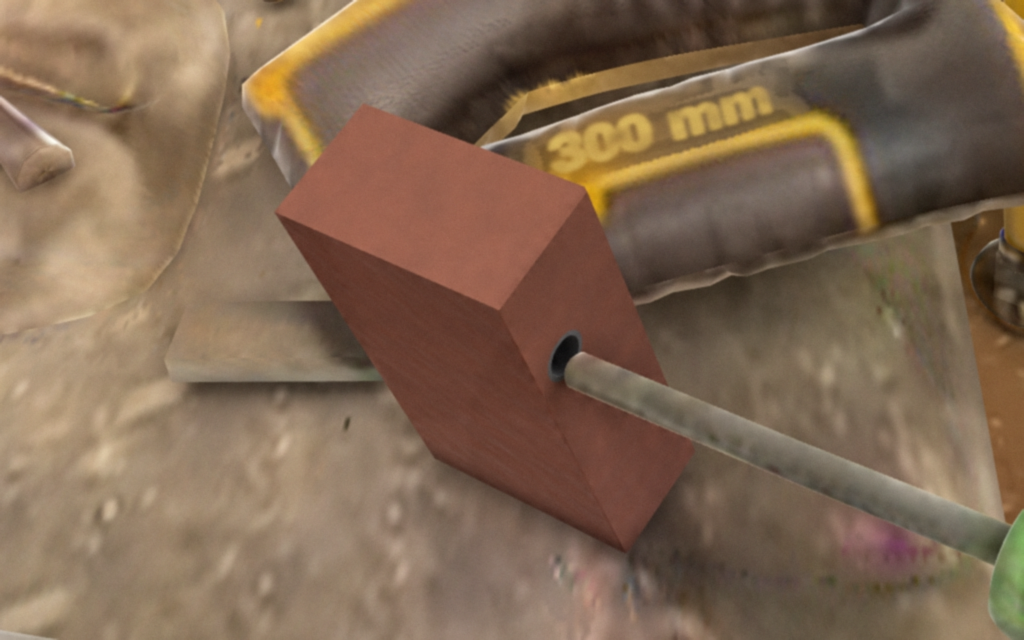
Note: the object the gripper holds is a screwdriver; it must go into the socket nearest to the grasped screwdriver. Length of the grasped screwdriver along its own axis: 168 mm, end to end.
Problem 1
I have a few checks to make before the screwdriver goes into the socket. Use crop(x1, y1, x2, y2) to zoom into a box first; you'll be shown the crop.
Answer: crop(510, 290, 720, 500)
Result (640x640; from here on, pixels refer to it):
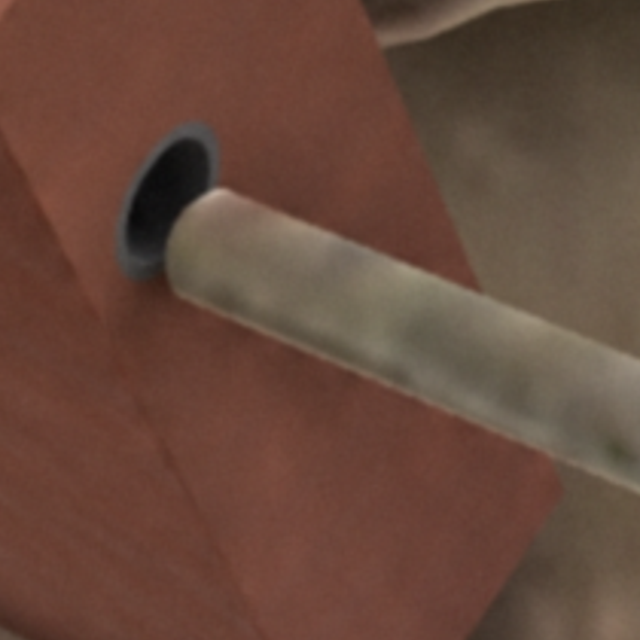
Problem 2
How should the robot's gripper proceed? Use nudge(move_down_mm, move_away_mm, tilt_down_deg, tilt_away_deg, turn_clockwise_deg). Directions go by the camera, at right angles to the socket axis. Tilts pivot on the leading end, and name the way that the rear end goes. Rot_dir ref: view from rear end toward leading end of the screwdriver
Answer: nudge(-1.2, 1.0, 0, 1, 0)
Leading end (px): (191, 238)
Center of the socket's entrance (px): (168, 201)
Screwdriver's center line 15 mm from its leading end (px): (444, 351)
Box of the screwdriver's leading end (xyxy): [155, 184, 227, 292]
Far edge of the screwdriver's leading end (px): (218, 250)
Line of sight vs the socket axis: 60°
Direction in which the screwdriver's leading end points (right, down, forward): [-0.77, -0.34, 0.55]
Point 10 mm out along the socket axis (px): (335, 275)
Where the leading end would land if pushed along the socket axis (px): (149, 219)
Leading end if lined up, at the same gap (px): (210, 220)
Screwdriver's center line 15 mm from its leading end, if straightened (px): (447, 352)
